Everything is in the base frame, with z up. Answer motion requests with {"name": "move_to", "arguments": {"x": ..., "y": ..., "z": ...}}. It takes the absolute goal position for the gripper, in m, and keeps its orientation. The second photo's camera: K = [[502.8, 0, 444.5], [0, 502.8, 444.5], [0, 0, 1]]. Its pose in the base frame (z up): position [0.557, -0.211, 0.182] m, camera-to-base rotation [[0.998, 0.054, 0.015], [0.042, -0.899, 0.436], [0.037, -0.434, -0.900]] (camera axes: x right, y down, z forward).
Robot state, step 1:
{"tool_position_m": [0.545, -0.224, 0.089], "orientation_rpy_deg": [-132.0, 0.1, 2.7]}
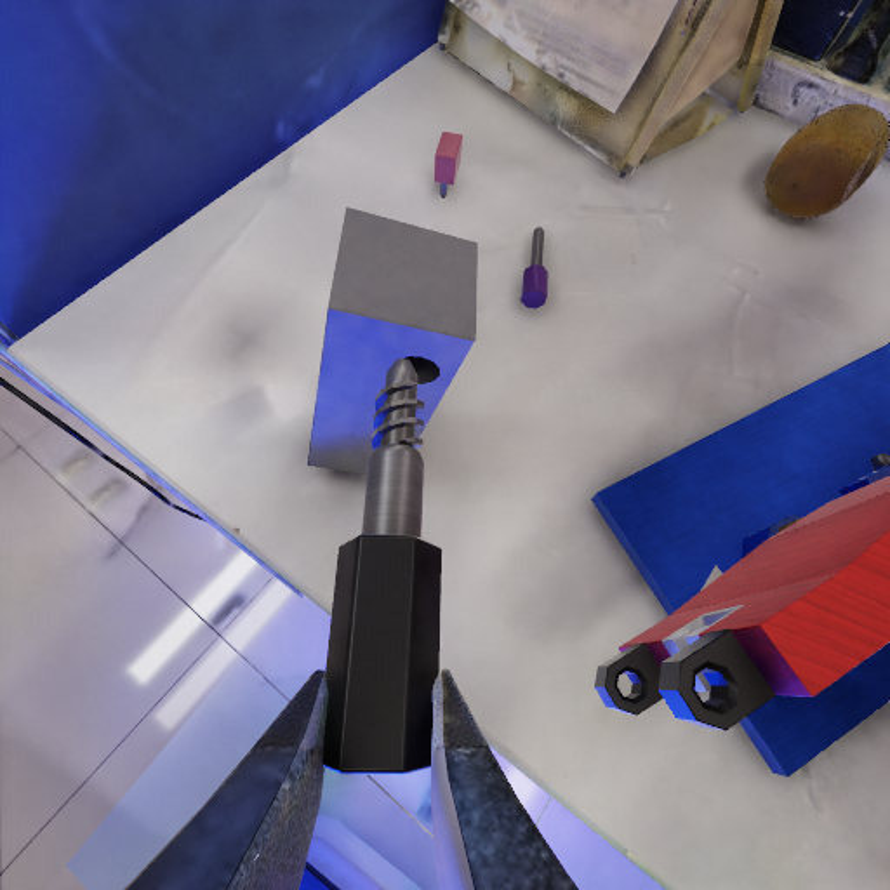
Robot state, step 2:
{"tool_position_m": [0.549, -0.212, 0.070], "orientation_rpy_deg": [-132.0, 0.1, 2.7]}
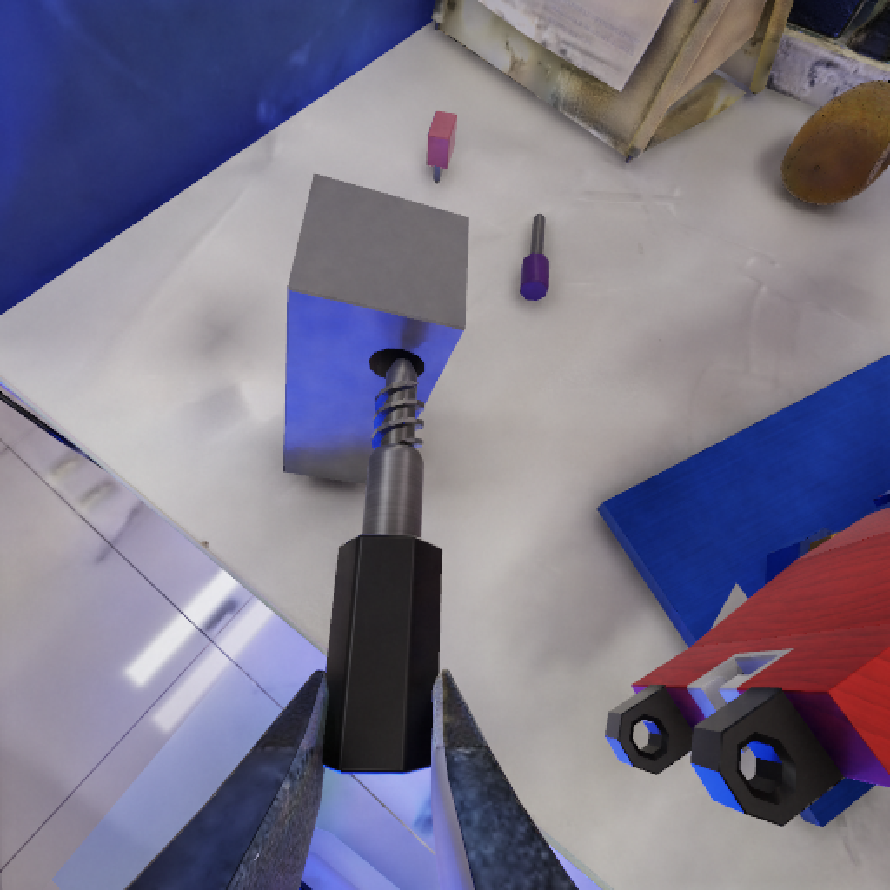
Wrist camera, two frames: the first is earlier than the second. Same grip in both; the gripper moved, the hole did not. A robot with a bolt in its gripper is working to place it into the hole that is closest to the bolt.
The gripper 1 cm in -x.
{"name": "move_to", "arguments": {"x": 0.539, "y": -0.212, "z": 0.070}}
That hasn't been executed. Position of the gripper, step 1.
[0.545, -0.224, 0.089]
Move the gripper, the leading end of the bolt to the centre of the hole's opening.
{"name": "move_to", "arguments": {"x": 0.547, "y": -0.209, "z": 0.064}}
